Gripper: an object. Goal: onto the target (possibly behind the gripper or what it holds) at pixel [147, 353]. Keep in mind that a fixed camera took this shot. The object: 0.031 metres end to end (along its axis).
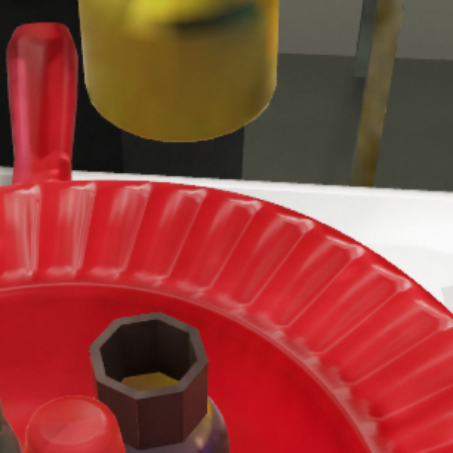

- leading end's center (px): [180, 88]
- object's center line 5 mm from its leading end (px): [179, 45]
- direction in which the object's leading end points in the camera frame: [0.05, 0.60, 0.80]
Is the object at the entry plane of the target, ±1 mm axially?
no
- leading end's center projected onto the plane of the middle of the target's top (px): [182, 339]
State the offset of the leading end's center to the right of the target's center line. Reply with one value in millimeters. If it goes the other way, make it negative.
5
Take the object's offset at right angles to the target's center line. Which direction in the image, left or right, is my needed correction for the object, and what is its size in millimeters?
Left, 5 mm
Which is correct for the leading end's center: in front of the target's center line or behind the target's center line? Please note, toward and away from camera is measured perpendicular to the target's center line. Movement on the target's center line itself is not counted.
behind
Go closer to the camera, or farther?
Closer.
